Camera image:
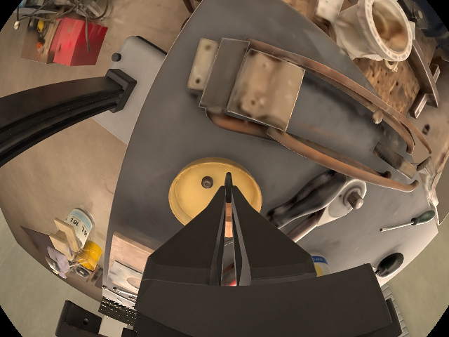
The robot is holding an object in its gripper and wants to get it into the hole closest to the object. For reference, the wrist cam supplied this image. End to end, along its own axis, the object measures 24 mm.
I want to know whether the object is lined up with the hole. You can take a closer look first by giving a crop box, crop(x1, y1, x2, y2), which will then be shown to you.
crop(190, 160, 290, 260)
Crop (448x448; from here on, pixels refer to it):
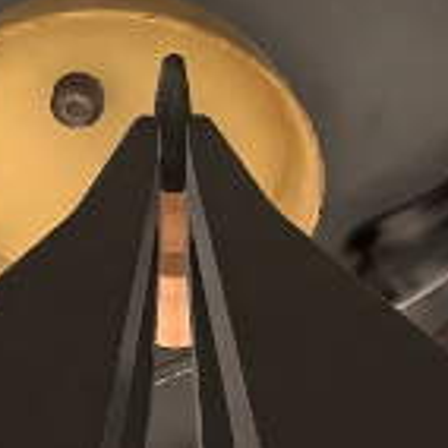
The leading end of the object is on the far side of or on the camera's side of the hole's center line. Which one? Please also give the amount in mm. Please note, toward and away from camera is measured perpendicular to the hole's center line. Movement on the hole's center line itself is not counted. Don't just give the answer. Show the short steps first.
Leading end at [172, 183], hole at [175, 232]
Gap along the axis ≈ 18.8 mm
Pushed straight in, it lands at [173, 251]
Its miss has a component of 19.2 px towards the camera
Scale that way ≈ 4.88 px/mm
Offset = 19.2 / 4.88 = 3.9 mm
Answer: 3.9 mm to the camera's side
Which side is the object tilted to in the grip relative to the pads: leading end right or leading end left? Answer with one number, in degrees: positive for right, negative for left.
0
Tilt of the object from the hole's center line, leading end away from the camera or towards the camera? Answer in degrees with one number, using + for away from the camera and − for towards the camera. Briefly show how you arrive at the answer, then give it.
If it were straight, the object would be seen about 38° from end-on
It's seen about 43° from end-on
Its tail end leans 43 - 38 = 5° away from the camera, so its leading end points towards the camera
Answer: -5
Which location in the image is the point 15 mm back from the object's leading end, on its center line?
[172, 109]
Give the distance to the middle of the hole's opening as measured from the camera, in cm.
14.0 cm
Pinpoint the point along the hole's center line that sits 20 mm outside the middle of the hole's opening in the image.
[174, 158]
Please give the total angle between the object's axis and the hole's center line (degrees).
5
